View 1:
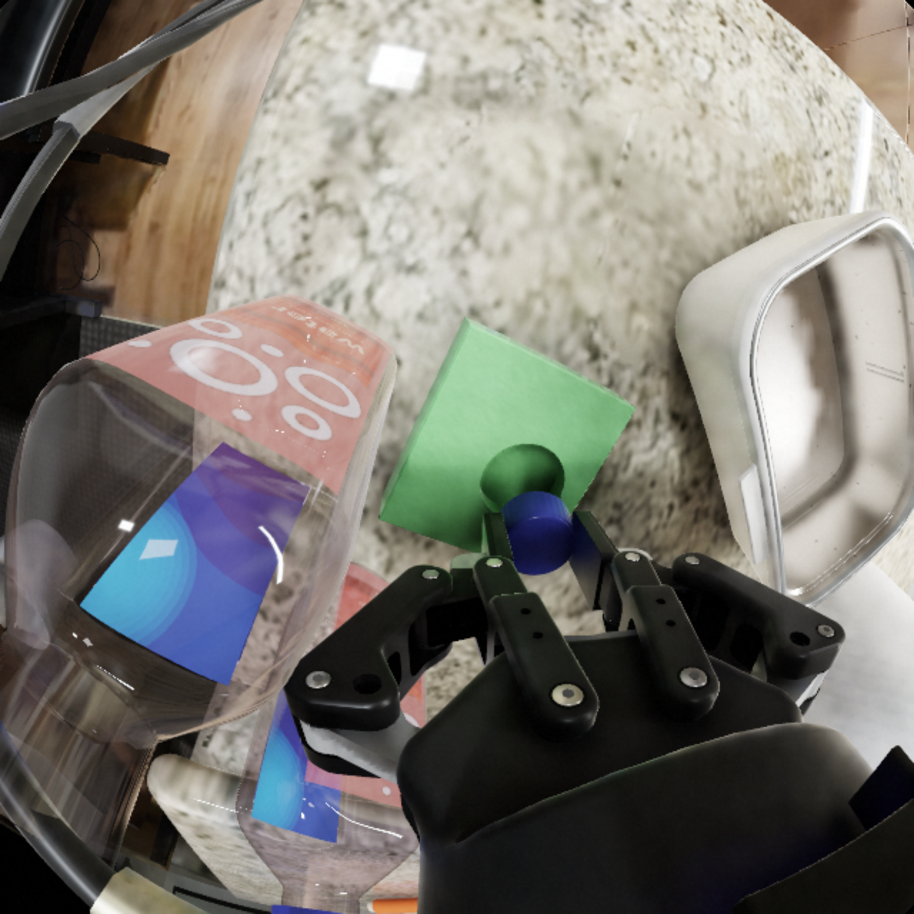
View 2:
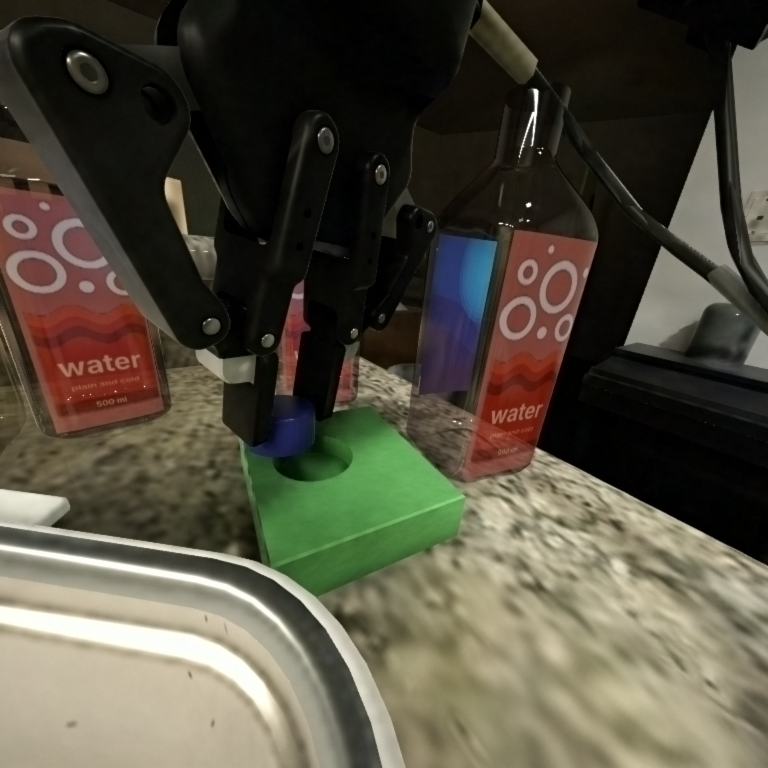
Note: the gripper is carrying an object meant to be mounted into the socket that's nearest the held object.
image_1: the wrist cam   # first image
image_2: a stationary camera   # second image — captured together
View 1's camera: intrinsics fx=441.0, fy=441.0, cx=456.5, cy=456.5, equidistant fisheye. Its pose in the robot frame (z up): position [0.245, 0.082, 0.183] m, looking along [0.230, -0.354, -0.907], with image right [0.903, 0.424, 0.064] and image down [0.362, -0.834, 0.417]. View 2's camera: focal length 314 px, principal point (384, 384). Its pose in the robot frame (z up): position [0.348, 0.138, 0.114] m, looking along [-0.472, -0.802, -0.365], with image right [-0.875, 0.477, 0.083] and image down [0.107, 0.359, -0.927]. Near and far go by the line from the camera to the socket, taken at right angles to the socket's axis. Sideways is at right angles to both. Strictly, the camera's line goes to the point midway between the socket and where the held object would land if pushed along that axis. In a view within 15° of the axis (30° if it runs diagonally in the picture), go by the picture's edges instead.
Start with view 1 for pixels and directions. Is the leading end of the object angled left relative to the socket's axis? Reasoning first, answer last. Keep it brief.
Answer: Leading end at (533, 523)
10 mm back along its center line: (536, 537)
If it were straight, that would be at (538, 537)
The difference has a component of 1.8 px left
At about 2.53 px/mm, that's 1.8 / 2.53 = 0.7 mm
Its back end leans asin(0.7 / 10) = 4° that way, so its leading end points right
Final answer: No
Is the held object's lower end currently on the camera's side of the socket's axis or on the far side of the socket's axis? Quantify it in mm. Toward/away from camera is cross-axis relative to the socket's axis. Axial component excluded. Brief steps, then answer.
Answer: View 1: leading end at (533, 523), socket at (523, 483)
View 2: leading end at (280, 439), socket at (313, 455)
Let g be the gap along the axis, d the offset away from view 1's camera, and s the offset to the right in view 1
s ≈ -2.2 mm
In view 1 it looks 16.9 mm out along the axis: 0.51 g + 0.86 d + 0.01 s = 16.9
In view 2 it looks 8.2 mm out along the axis: 0.82 g + 0.24 d - 0.51 s = 8.2
Solving: g = 3.5 mm, d = 17.6 mm
Final answer: 17.6 mm to the far side
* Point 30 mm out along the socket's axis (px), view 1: (540, 524)
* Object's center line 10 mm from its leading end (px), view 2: (280, 419)
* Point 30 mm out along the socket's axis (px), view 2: (313, 394)
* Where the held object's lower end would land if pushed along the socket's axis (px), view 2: (280, 445)
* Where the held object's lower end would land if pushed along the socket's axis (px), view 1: (531, 519)
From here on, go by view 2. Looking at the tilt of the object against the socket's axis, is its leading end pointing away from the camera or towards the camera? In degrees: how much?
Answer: 3 deg towards
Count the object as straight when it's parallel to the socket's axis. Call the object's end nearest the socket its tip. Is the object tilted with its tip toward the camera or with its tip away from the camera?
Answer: It's tilted 3° with its tip toward the camera.
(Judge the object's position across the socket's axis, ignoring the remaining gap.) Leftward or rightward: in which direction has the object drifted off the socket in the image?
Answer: Leftward
